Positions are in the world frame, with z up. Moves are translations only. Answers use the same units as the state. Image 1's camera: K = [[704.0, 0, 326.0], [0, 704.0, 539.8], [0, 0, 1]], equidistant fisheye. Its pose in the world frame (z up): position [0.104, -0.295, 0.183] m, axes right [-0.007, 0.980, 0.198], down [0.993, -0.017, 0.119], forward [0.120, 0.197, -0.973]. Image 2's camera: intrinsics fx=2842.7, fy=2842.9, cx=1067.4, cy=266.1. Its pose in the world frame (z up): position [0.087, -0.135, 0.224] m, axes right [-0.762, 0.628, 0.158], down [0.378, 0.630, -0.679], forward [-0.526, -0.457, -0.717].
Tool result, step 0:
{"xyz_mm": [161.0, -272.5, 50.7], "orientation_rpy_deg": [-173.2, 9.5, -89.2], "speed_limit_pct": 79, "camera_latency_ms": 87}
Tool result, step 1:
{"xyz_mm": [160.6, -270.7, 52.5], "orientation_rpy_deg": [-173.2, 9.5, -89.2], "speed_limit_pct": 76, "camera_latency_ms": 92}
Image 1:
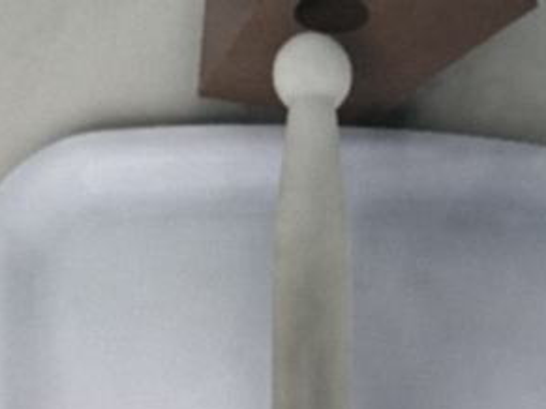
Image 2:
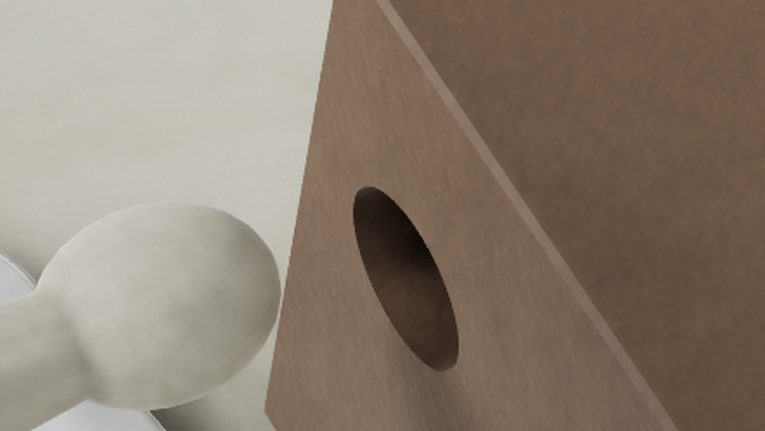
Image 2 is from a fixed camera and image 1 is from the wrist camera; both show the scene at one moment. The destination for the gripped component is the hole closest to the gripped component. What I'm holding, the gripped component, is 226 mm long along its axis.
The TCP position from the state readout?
[160.6, -270.7, 52.5]
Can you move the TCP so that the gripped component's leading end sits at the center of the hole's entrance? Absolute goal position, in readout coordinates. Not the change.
[151.6, -266.2, 49.1]
